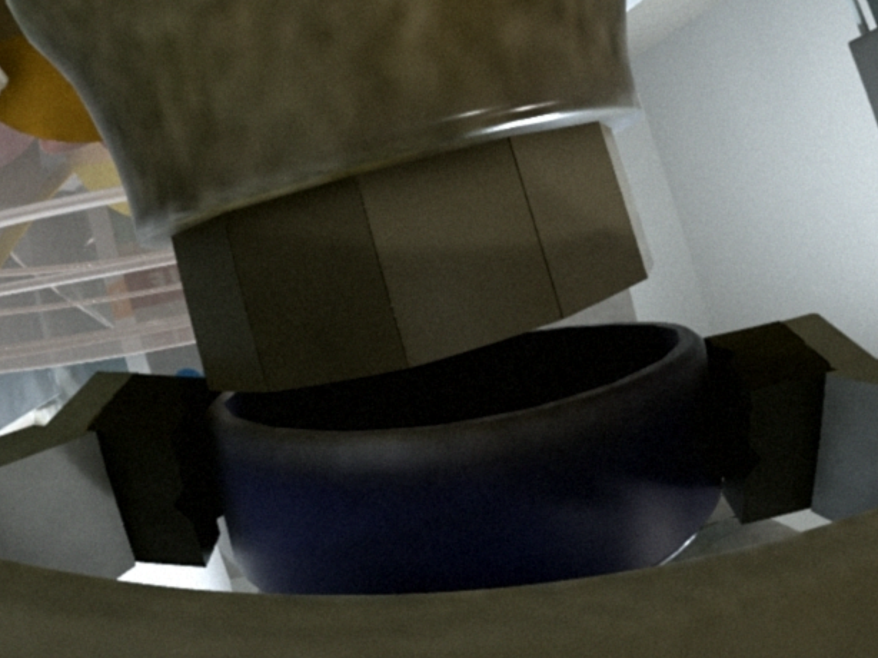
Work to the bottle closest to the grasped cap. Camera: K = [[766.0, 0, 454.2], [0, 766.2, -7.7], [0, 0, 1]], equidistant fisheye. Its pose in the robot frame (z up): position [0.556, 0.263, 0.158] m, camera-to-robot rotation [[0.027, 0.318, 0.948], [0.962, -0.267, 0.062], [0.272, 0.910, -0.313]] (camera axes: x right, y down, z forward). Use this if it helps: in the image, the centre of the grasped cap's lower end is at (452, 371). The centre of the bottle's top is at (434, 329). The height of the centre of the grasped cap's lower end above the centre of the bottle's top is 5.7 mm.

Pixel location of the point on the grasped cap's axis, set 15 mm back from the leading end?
(472, 489)

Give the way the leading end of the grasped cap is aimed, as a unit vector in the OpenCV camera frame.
[-0.15, -0.94, 0.31]

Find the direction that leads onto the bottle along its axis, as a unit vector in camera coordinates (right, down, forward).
[-0.27, -0.91, 0.31]

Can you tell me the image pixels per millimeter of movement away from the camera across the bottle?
0.9

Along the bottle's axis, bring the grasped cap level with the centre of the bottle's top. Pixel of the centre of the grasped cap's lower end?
(439, 325)

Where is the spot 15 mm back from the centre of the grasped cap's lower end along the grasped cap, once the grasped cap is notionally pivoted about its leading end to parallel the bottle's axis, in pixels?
(488, 486)

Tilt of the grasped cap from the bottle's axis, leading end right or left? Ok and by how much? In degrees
7° right

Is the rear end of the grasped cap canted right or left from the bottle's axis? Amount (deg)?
7° left

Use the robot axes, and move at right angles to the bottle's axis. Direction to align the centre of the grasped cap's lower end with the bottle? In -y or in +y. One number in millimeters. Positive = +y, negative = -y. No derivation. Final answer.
-0.4

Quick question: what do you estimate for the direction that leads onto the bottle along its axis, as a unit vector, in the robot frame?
[0.00, 0.00, -1.00]

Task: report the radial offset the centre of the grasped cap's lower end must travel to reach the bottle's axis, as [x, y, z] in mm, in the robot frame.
[-3.5, -0.4, 0.0]

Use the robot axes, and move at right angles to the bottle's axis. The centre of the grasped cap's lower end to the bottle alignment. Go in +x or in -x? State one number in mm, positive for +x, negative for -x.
-3.5

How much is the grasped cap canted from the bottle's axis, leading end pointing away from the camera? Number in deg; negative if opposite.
-1

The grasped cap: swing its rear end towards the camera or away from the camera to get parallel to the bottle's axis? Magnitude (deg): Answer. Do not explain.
1° towards
